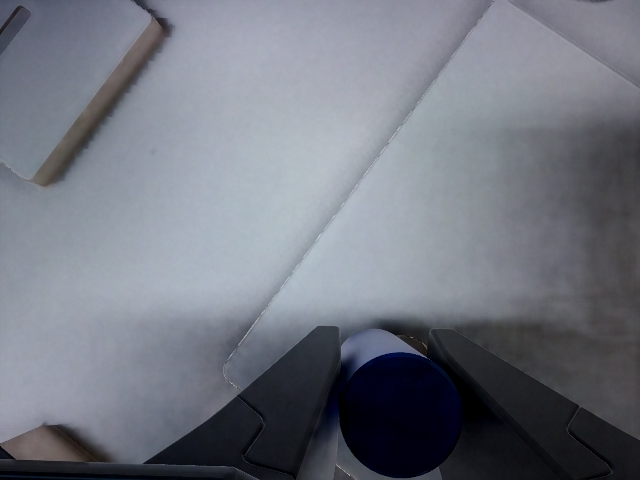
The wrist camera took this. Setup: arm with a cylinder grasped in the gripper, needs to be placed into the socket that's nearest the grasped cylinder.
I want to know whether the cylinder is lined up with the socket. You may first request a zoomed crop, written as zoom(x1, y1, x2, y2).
zoom(210, 240, 450, 480)
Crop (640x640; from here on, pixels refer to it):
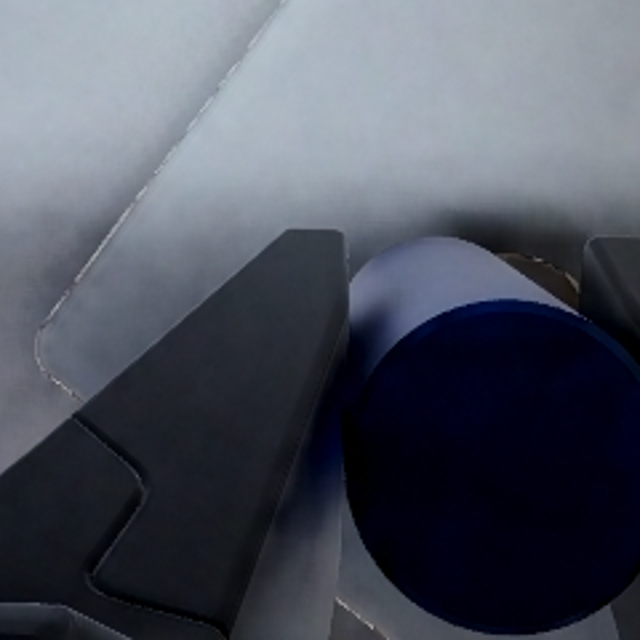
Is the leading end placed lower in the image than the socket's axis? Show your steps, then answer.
Leading end at (435, 338), socket at (506, 360)
Gap along the axis ≈ 2.2 mm
Pushed straight in, it lands at (435, 334)
Its miss has a component of 25.2 px up in the image
Scale that way ≈ 12.58 px/mm
Offset = 25.2 / 12.58 = 2.0 mm
Answer: no
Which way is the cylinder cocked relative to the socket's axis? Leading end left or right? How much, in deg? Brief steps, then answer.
Leading end at (435, 338)
30 mm back along its center line: (470, 399)
If it were straight, that would be at (448, 401)
The difference has a component of 21.6 px right
At about 16.47 px/mm, that's 21.6 / 16.47 = 1.3 mm
Its tail end leans asin(1.3 / 30) = 2° that way, so its leading end points left
Answer: left, 2 deg
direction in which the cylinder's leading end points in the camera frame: [0.02, 0.08, 1.00]
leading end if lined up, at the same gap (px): (508, 364)
